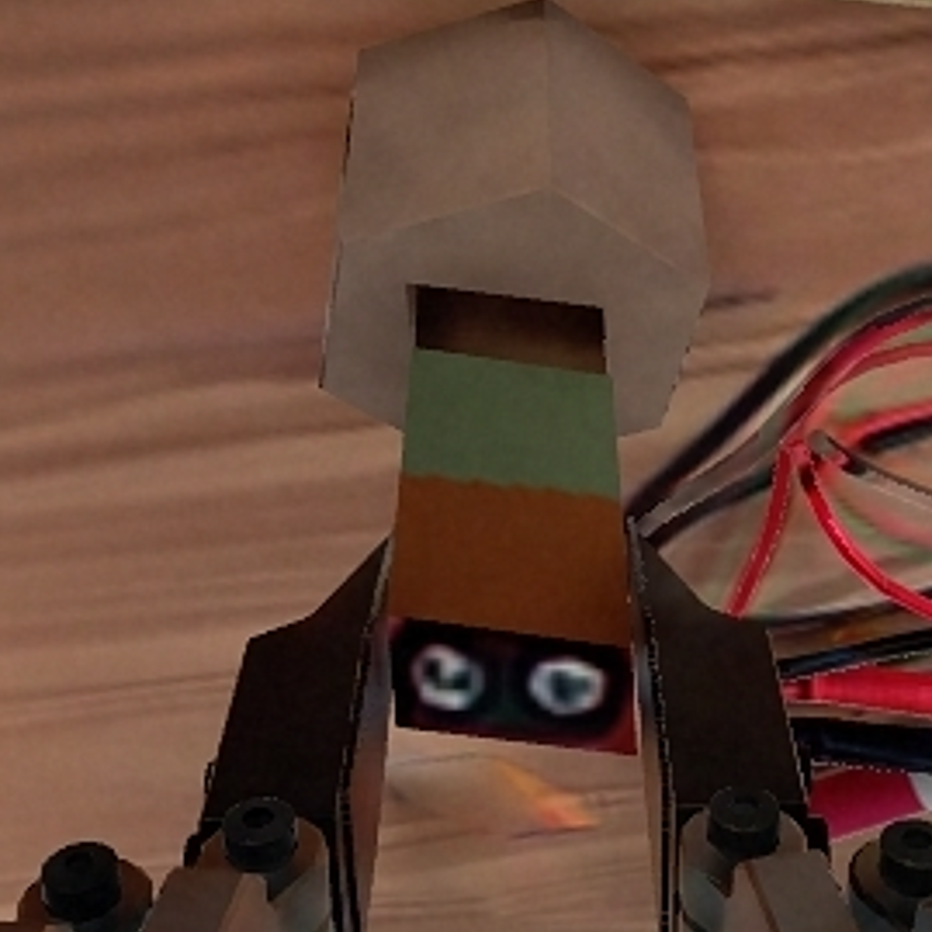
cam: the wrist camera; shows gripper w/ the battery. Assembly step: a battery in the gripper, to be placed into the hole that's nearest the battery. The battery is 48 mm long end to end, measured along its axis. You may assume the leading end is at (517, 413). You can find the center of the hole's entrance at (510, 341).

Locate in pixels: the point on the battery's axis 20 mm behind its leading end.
(517, 515)
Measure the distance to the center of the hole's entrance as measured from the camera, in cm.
22.6 cm
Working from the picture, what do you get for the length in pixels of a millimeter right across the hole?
7.5
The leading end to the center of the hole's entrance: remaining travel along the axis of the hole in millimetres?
13 mm
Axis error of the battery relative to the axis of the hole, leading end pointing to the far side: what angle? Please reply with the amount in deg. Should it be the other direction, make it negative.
10.7
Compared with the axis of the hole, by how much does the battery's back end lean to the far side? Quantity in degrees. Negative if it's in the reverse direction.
-10.7
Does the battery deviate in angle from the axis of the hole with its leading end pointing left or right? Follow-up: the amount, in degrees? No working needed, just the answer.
0.6 degrees right
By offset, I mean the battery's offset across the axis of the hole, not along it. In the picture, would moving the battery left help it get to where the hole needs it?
Yes
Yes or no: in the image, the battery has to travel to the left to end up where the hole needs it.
Yes
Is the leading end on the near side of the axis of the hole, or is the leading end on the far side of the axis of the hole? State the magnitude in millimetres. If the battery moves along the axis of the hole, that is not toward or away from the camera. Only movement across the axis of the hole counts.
0 mm
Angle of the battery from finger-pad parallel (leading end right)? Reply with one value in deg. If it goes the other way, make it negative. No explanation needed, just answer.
0.1
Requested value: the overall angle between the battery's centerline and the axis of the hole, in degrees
10.7
